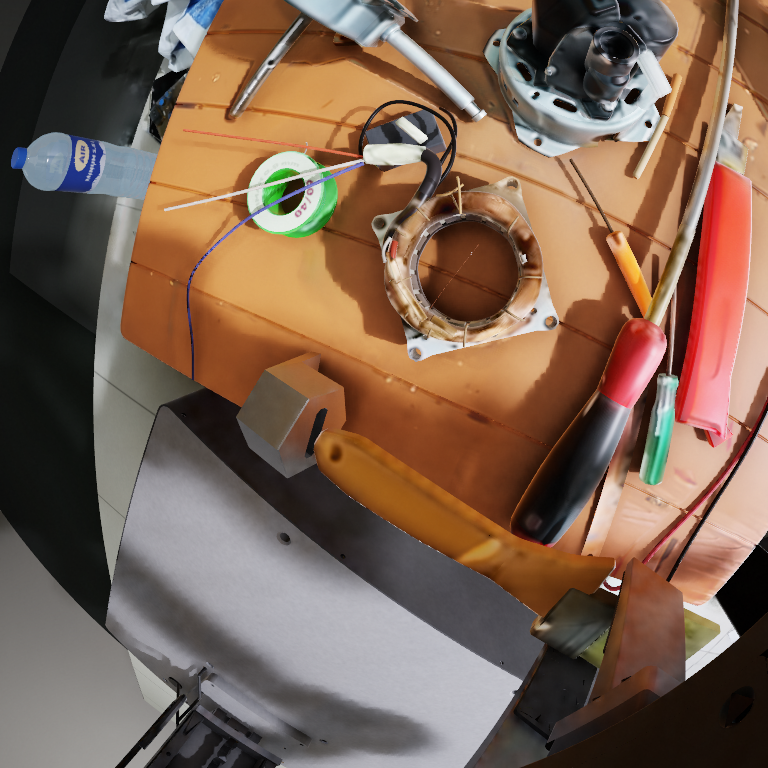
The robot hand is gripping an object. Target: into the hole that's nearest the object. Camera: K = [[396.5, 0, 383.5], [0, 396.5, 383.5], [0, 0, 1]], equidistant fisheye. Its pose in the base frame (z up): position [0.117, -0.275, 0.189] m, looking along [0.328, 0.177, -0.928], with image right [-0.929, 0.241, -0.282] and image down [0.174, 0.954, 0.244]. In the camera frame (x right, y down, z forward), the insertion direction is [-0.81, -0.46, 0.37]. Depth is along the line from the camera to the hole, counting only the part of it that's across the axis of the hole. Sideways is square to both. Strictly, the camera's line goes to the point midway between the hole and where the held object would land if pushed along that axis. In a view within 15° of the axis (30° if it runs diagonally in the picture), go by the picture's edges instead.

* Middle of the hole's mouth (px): (315, 433)
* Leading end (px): (317, 439)
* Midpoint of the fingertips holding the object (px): (611, 621)
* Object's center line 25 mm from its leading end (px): (365, 473)
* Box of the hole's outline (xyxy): [305, 407, 327, 457]
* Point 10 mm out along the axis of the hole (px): (332, 445)
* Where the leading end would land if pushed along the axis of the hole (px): (302, 429)

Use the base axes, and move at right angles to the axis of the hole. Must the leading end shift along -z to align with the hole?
Yes

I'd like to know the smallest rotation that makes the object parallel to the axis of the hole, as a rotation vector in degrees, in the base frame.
[0, 0, 1]

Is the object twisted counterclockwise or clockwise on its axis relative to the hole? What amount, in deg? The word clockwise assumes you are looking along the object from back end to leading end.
1° counterclockwise

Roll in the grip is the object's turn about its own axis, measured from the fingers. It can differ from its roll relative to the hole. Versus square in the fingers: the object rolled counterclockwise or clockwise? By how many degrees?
1° counterclockwise

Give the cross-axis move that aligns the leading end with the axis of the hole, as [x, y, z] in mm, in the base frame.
[1.2, 6.3, -11.5]

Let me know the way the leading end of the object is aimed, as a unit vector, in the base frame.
[0.79, -0.57, -0.23]

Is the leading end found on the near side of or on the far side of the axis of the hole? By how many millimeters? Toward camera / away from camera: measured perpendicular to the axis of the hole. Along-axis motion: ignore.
13.1 mm to the near side

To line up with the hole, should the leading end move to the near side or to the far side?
Far side
